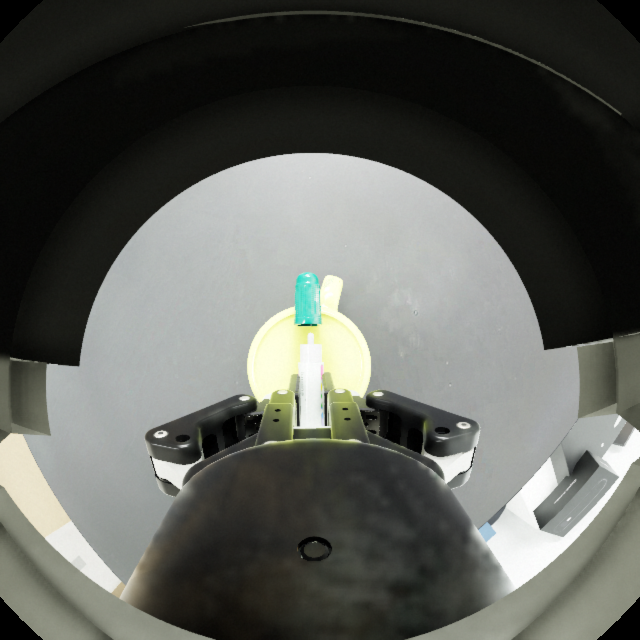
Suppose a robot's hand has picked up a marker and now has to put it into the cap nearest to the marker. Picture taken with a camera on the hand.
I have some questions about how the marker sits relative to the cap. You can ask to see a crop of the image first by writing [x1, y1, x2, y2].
[250, 290, 370, 410]
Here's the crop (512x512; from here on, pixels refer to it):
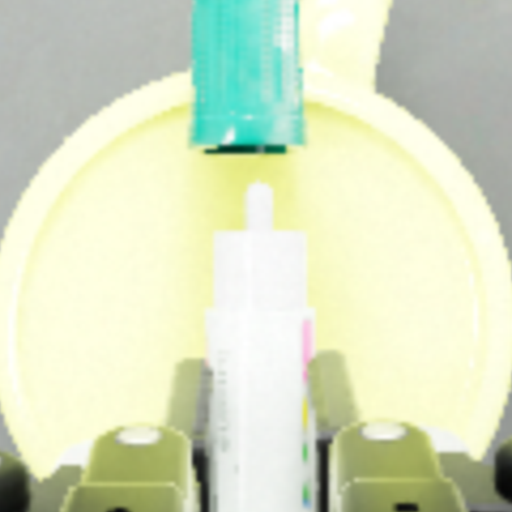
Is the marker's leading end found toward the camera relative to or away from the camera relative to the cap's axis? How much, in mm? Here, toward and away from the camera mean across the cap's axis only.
Hard to tell from this view: somewhere between 16 mm toward and 12 mm away. I'd look again from closer, or from another side.
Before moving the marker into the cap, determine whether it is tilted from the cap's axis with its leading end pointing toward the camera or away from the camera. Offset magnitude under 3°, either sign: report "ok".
ok
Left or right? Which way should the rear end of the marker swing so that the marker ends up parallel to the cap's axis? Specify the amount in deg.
0°
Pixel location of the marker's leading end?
(259,182)
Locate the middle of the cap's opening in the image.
(247,150)
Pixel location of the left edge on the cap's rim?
(197,151)
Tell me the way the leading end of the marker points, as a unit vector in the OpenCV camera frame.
[-0.02, -0.99, 0.11]
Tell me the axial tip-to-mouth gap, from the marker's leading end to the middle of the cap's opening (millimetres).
5 mm
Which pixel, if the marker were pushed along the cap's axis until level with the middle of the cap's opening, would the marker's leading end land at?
(258,149)
